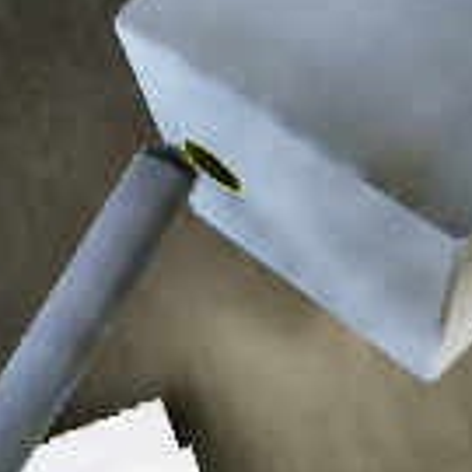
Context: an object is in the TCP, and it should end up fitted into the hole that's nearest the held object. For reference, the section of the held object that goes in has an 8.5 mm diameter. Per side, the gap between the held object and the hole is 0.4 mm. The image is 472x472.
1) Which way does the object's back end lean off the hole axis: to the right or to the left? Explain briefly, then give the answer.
Leading end at [179, 148]
30 mm back along its center line: [55, 351]
If it were straight, that would be at [17, 323]
The difference has a component of 46.9 px to the right
At about 7.99 px/mm, that's 46.9 / 7.99 = 5.9 mm
Its back end leans asin(5.9 / 30) = 11° that way, so its leading end points to the left
Answer: right
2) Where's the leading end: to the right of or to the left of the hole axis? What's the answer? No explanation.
left
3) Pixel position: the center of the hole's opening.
[211, 165]
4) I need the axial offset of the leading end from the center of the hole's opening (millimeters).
1.0 mm
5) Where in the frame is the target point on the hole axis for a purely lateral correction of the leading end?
[206, 171]
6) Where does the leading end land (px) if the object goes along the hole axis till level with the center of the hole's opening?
[185, 142]
